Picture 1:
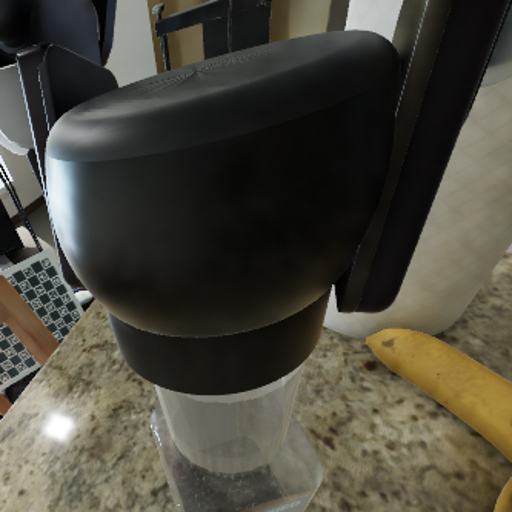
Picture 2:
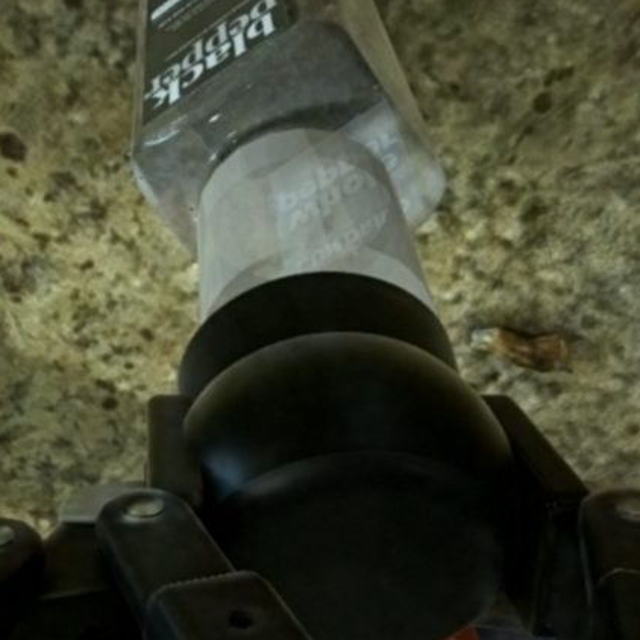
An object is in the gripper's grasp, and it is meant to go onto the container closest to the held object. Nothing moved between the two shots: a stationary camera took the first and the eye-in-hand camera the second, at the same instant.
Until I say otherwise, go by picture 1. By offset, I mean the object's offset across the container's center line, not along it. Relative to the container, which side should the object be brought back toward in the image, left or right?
Right

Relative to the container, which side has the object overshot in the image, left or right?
Left

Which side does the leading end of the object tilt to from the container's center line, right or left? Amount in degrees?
1.0° left

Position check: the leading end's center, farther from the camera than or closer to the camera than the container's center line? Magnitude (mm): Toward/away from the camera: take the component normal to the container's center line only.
1.7 mm closer

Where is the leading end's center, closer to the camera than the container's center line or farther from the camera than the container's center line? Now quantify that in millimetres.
1.7 mm closer
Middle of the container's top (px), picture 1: (220, 338)
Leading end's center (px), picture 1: (210, 317)
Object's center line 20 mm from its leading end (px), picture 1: (206, 237)
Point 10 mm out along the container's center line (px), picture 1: (219, 309)
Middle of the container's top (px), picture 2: (318, 340)
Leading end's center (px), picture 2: (314, 382)
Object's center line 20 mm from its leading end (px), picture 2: (330, 465)
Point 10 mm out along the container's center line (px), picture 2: (324, 376)
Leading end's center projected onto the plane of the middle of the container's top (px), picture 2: (308, 349)
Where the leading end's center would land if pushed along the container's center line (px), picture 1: (212, 343)
